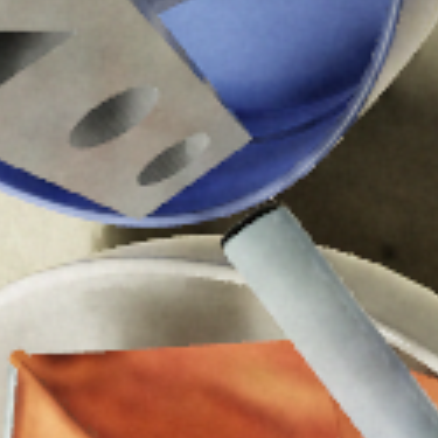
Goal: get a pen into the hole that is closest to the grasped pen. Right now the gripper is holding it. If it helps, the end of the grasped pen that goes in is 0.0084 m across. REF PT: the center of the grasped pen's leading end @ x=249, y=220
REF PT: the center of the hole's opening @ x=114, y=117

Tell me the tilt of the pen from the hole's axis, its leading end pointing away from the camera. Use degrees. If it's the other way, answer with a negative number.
-3.7
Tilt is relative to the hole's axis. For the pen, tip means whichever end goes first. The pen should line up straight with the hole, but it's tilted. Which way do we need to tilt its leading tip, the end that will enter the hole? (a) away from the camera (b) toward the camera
a
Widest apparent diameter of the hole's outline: 103 px
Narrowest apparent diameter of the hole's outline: 38 px
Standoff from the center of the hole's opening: 17 mm
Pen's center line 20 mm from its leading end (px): x=358, y=366
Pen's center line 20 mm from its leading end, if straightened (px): x=361, y=364
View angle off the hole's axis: 69.4°
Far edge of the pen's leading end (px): x=252, y=225
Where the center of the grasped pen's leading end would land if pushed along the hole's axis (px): x=154, y=100
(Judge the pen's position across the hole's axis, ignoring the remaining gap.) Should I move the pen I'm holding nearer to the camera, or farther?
I should move it nearer.
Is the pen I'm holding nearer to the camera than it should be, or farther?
It's farther than it should be.
